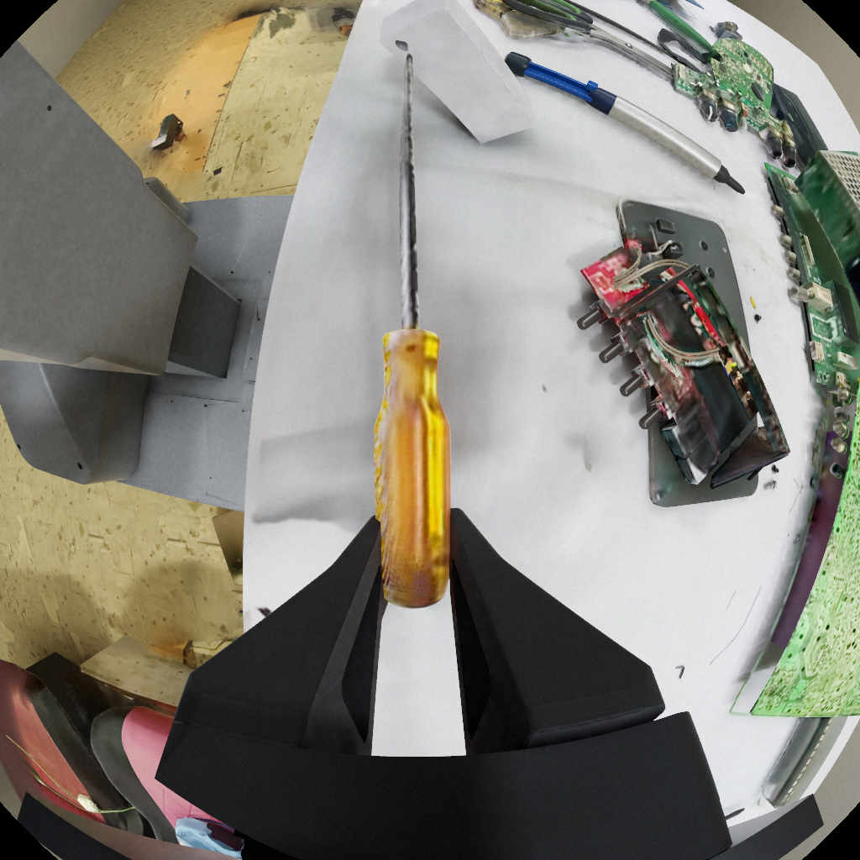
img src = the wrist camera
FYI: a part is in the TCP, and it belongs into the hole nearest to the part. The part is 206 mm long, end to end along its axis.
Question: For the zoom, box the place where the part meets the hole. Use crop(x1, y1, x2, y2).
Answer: crop(360, 10, 460, 110)
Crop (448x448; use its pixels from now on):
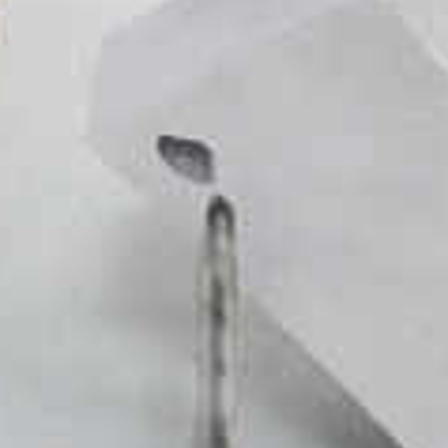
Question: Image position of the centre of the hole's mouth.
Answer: (189,157)
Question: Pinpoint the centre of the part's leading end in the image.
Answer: (221,200)
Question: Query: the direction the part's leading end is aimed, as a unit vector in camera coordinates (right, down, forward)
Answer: [-0.01, -1.00, -0.03]
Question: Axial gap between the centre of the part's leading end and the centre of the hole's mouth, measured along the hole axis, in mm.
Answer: 9 mm
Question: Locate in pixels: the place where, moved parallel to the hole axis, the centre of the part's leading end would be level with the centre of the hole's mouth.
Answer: (224,157)
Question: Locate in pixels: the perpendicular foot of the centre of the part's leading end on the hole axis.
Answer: (185,201)
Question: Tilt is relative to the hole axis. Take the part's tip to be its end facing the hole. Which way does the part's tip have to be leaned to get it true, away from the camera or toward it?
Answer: Away
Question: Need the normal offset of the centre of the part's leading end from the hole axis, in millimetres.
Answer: 3
